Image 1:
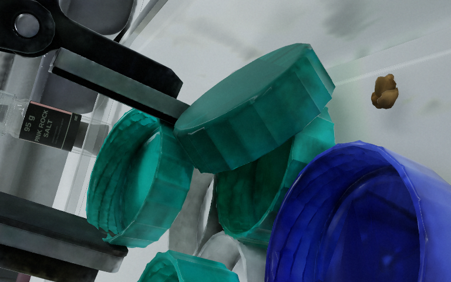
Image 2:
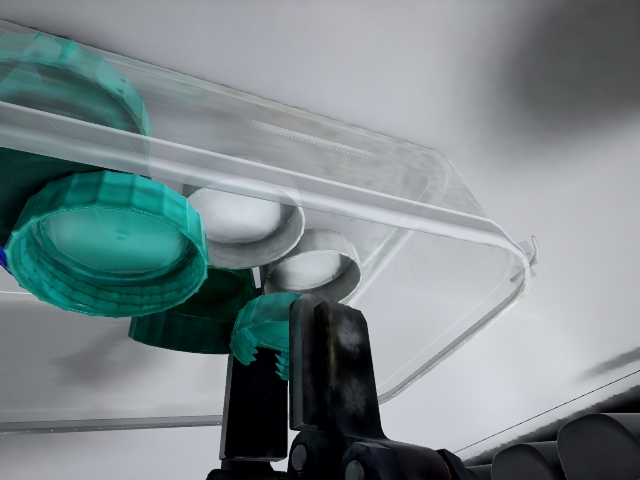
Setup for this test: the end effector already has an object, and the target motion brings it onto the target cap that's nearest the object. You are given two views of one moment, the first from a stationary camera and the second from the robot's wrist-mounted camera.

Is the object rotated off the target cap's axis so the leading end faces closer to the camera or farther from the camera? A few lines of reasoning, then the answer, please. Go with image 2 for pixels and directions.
Leading end at [293, 323]
10 mm back along its center line: [290, 349]
If it were straight, that would be at [298, 349]
The difference has a component of 1.1 px closer to the camera
At about 1.32 px/mm, that's 1.1 / 1.32 = 0.8 mm
Its back end leans asin(0.8 / 10) = 5° that way, so its leading end points farther from the camera
Final answer: Farther
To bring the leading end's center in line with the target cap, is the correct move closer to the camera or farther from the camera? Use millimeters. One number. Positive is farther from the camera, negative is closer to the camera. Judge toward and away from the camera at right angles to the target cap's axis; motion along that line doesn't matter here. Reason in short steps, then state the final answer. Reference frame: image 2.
Image 2: leading end at [293, 323], target cap at [312, 284]
Image 1: leading end at [155, 182], target cap at [188, 207]
Let g be the gap along the axis, d the offset away from image 2's camera, and s the offset to the right in image 2
s ≈ -9.8 mm
In image 2 it looks 12.2 mm out along the axis: 0.83 g + 0.56 d + 0.02 s = 12.2
In image 1 it looks -4.9 mm across the axis (down is positive): -0.88 d + 0.48 s = -4.9
Solving: g = 14.8 mm, d = 0.2 mm
Final answer: -0.2
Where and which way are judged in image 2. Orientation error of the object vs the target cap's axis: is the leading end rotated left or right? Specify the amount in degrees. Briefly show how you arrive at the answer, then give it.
Leading end at [293, 323]
10 mm back along its center line: [290, 349]
If it were straight, that would be at [298, 349]
The difference has a component of 7.9 px left
At about 2.94 px/mm, that's 7.9 / 2.94 = 2.7 mm
Its back end leans asin(2.7 / 10) = 16° that way, so its leading end points right
Final answer: 16° right
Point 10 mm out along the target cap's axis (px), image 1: [159, 200]
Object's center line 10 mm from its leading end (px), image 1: [126, 172]
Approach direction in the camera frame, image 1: [0.90, 0.27, 0.35]
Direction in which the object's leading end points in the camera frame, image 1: [0.74, 0.33, 0.58]
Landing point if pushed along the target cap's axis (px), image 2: [287, 289]
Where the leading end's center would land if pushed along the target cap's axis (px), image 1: [201, 193]
